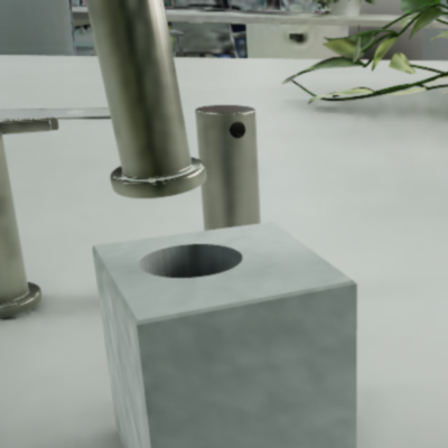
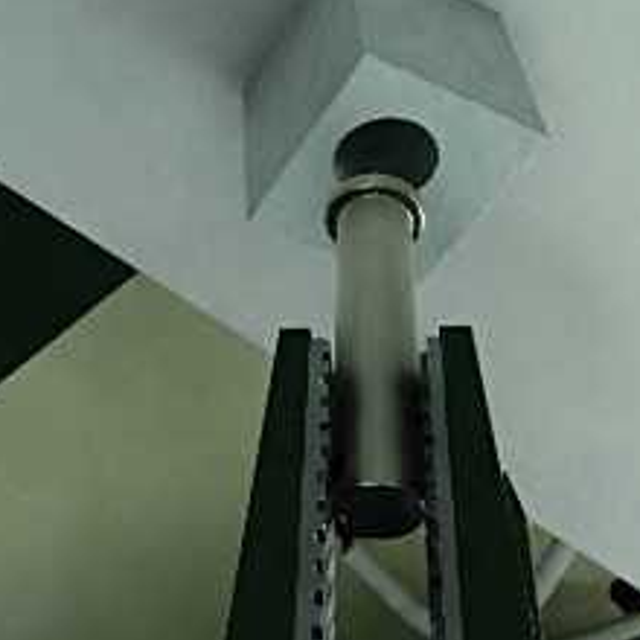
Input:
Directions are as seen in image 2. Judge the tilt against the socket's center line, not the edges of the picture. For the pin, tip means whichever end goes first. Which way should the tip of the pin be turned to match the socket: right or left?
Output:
Left
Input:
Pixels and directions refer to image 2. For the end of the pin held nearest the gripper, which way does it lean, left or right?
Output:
left
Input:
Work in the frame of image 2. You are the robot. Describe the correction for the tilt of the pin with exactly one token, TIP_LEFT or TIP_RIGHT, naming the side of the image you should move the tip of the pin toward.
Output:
TIP_LEFT
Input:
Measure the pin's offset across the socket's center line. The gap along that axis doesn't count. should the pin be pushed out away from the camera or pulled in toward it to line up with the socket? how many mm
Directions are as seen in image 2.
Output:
pushed out away from the camera, 3.0 mm
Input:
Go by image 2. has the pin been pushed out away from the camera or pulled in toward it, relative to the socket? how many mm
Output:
pulled in toward the camera, 3.0 mm
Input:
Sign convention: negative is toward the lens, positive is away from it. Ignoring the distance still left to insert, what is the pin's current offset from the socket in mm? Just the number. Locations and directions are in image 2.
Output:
-3.0
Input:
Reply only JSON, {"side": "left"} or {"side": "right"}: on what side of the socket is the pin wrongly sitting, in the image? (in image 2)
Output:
{"side": "left"}
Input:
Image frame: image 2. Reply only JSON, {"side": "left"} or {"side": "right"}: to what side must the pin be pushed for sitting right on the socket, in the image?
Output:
{"side": "right"}
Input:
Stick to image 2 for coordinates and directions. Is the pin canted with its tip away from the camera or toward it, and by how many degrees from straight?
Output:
Tip away from the camera, 2°
